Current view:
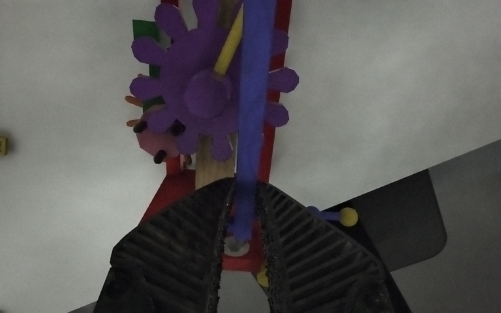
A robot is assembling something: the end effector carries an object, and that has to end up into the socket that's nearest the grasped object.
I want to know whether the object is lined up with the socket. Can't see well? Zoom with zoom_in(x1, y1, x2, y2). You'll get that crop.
zoom_in(170, 173, 310, 313)
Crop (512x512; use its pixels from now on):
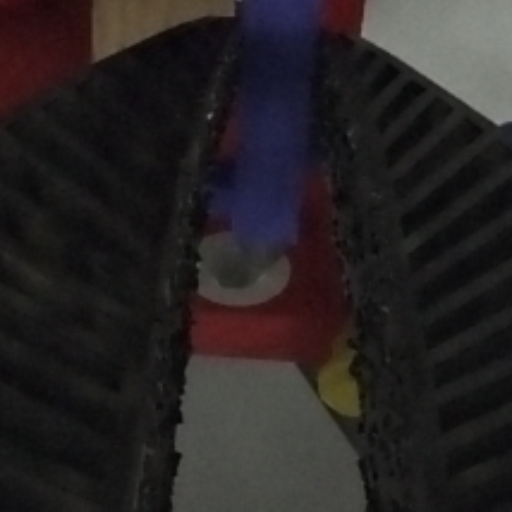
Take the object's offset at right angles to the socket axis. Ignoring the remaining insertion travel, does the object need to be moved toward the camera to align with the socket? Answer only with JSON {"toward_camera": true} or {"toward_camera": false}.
{"toward_camera": false}
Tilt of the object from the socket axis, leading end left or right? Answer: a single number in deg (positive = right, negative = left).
1
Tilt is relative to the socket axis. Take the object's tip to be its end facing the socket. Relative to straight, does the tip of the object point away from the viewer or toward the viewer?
away
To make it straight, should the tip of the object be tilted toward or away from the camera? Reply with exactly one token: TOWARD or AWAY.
TOWARD
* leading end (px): (262, 255)
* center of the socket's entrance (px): (236, 268)
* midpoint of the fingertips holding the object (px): (279, 22)
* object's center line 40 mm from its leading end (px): (278, 31)
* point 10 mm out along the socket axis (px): (241, 211)
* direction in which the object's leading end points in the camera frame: [-0.06, 0.78, 0.62]
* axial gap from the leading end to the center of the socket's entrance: 9 mm
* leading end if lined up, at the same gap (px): (241, 214)
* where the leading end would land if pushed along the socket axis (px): (256, 310)
